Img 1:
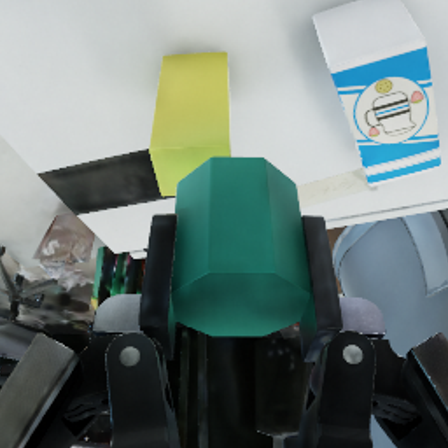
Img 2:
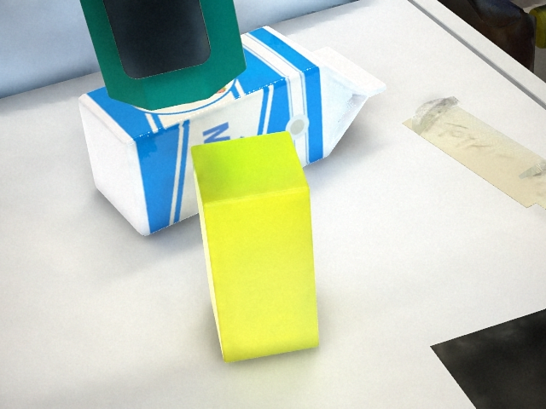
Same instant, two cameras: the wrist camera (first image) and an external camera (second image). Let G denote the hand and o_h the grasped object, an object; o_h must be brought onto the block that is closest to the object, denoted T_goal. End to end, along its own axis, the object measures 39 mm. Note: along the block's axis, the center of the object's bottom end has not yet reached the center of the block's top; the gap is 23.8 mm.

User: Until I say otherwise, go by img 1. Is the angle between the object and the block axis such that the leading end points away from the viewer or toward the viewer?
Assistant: Away
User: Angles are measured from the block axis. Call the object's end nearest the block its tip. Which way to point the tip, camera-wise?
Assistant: Toward the camera.
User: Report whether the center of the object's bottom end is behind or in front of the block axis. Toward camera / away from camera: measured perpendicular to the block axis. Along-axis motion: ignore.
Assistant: In front
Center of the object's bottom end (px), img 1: x=236, y=198
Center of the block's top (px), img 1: x=193, y=173
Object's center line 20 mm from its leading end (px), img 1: x=238, y=250
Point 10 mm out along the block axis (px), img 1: x=192, y=194
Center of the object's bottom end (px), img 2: x=176, y=70
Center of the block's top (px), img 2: x=247, y=165
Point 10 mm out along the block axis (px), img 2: x=244, y=135
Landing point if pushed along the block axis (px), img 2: x=186, y=141
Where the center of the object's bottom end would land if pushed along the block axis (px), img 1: x=235, y=144
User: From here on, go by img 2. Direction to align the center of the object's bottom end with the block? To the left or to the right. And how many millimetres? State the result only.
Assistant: Right, 16.3 mm
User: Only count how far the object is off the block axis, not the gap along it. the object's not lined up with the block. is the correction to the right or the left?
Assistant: to the right
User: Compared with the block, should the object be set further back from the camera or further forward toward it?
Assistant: Further forward
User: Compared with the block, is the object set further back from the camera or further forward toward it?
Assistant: Further back
